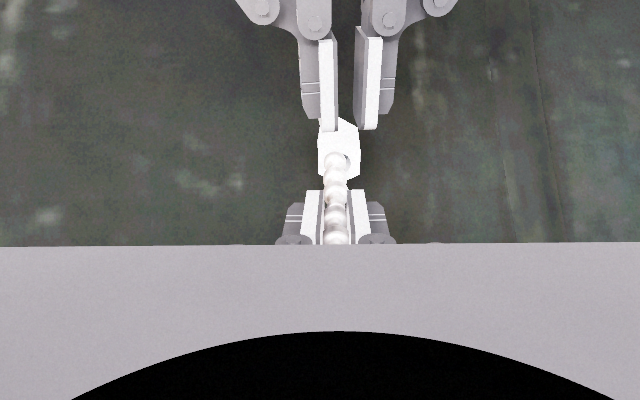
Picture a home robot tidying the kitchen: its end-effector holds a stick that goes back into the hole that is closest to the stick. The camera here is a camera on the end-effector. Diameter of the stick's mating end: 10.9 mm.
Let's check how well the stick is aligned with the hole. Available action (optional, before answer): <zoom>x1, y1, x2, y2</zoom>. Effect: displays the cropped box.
<zoom>260, 110, 360, 210</zoom>
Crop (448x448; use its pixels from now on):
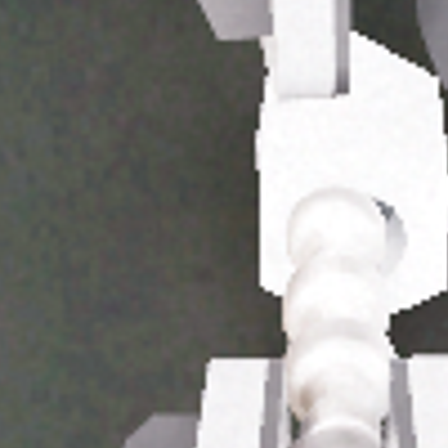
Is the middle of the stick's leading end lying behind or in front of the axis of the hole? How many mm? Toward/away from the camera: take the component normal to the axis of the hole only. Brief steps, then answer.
Leading end at (335, 228), hole at (354, 240)
Gap along the axis ≈ 2.2 mm
Pushed straight in, it lands at (335, 219)
Its miss has a component of 21.6 px toward the viewer
Scale that way ≈ 8.09 px/mm
Offset = 21.6 / 8.09 = 2.7 mm
Answer: in front, 2.7 mm
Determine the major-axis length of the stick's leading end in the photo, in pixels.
100 px
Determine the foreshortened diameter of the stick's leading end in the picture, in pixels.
89 px
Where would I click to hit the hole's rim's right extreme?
(407, 239)
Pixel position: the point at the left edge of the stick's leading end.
(285, 229)
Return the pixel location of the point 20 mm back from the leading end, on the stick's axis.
(336, 316)
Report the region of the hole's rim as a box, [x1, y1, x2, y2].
[301, 192, 407, 287]
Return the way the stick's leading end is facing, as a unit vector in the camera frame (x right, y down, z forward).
[0.02, -0.52, 0.85]
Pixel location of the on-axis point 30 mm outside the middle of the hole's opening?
(357, 376)
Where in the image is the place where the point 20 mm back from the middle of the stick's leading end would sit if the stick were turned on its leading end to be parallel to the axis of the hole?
(336, 315)
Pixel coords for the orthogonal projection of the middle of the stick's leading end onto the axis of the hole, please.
(354, 249)
